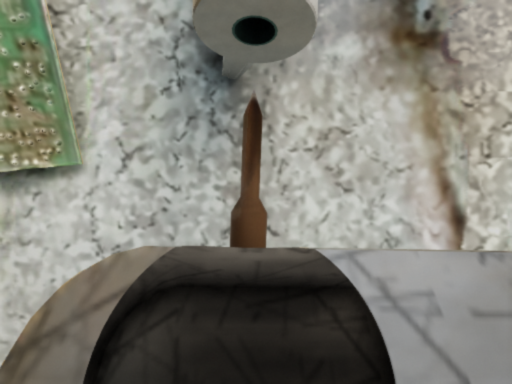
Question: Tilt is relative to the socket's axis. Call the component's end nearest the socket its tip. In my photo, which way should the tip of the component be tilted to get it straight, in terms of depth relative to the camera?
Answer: Away from the camera
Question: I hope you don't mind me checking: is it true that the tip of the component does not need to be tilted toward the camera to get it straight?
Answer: Yes
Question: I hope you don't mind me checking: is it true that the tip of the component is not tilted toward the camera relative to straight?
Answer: No
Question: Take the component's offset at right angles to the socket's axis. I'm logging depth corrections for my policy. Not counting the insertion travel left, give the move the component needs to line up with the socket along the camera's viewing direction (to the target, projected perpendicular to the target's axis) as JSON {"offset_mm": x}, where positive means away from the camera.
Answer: {"offset_mm": 6.0}
